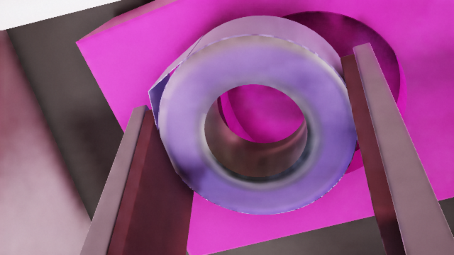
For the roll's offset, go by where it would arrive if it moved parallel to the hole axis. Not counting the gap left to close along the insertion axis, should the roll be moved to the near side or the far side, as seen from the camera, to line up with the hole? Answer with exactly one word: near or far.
far

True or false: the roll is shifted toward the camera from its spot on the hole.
True

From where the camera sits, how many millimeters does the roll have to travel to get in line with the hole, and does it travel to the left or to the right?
12.6 mm, to the right

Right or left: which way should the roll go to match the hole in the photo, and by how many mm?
Right, 12.6 mm

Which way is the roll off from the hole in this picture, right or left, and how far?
Left, 12.6 mm
